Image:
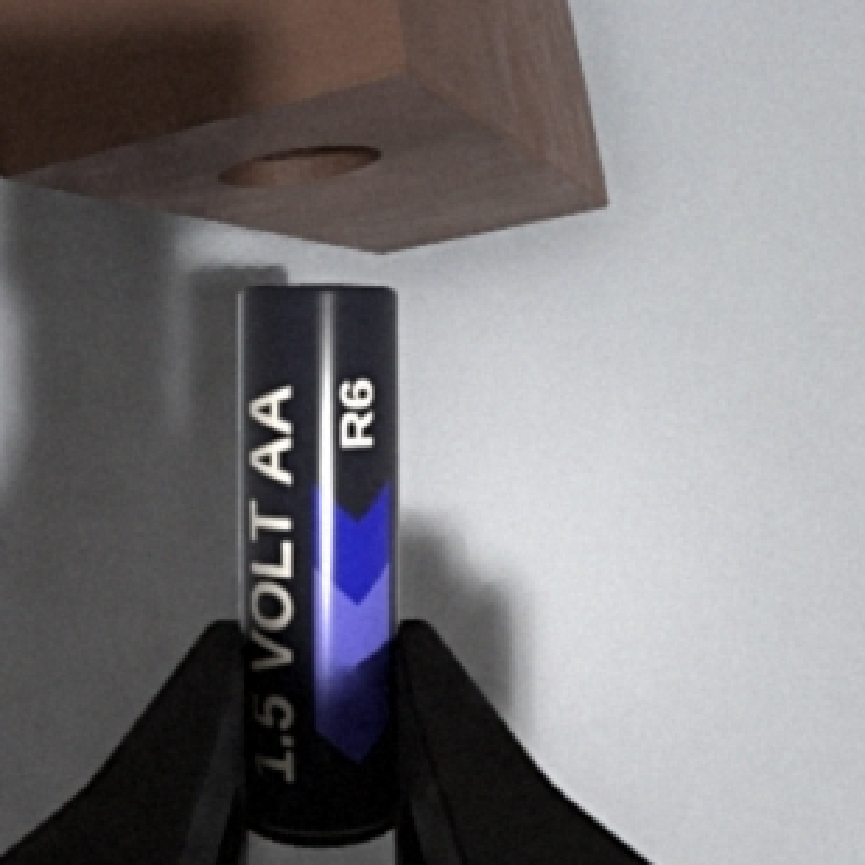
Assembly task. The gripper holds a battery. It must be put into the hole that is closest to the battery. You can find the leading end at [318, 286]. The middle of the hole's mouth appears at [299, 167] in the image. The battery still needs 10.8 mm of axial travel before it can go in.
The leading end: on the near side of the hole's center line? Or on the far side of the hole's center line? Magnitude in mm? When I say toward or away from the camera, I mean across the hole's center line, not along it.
0 mm
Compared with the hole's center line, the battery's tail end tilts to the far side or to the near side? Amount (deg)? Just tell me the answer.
Far side, 2 degrees
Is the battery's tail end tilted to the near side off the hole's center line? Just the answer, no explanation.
No
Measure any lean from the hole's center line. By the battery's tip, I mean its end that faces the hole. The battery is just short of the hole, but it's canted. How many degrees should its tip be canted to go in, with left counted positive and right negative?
+8°
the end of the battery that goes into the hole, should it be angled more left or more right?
left
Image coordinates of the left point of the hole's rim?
[217, 179]
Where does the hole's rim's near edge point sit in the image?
[296, 148]
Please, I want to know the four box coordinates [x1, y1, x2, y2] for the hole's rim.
[217, 145, 381, 186]
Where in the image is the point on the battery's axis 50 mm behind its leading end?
[321, 829]
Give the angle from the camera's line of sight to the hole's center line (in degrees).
78 degrees
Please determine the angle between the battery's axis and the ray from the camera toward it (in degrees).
86 degrees
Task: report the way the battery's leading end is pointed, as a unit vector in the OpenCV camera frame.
[0.00, -0.99, 0.14]
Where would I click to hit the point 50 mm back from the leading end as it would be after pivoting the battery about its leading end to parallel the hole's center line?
[403, 831]
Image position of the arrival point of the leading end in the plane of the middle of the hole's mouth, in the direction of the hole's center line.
[300, 168]
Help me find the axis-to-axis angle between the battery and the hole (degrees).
9 degrees
